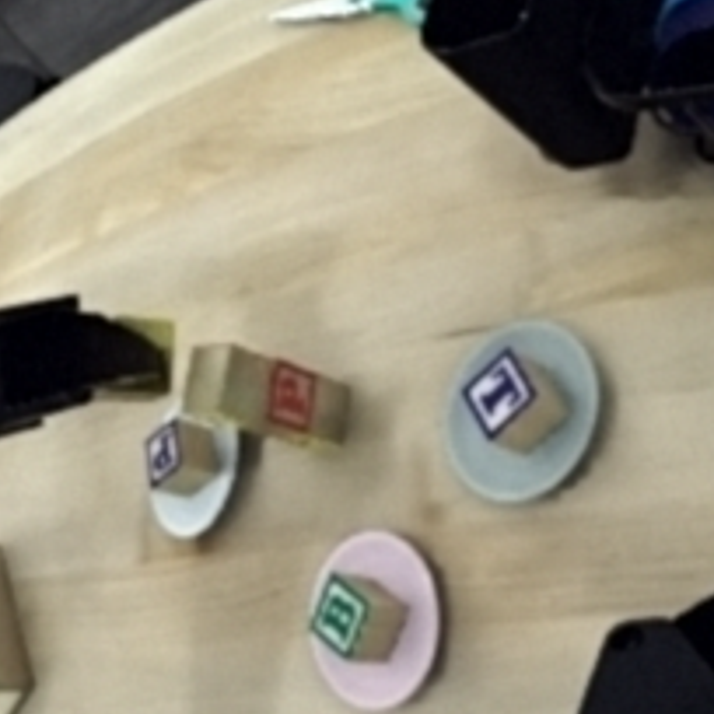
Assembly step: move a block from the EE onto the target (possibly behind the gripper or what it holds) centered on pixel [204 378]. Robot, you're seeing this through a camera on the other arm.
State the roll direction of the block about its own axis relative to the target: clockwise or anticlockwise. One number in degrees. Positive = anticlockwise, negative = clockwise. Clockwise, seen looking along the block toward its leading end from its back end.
3
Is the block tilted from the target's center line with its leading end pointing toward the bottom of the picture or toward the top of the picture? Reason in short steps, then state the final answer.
Leading end at [163, 362]
10 mm back along its center line: [142, 361]
If it were straight, that would be at [146, 356]
The difference has a component of 6.3 px toward the bottom of the picture
At about 2.53 px/mm, that's 6.3 / 2.53 = 2.5 mm
Its back end leans asin(2.5 / 10) = 14° that way, so its leading end points toward the top of the picture
Answer: up
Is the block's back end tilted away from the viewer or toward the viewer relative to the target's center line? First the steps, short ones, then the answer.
If it were straight, the block would be seen about 55° from end-on
It's seen about 72° from end-on
Its back end leans 72 - 55 = 17° away from the viewer, so its leading end points toward the viewer
Answer: away
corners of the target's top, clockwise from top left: [191, 346], [230, 341], [218, 412], [179, 414]
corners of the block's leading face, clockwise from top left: [154, 333], [175, 320], [172, 393], [152, 403]
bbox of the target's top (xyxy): [179, 341, 230, 414]
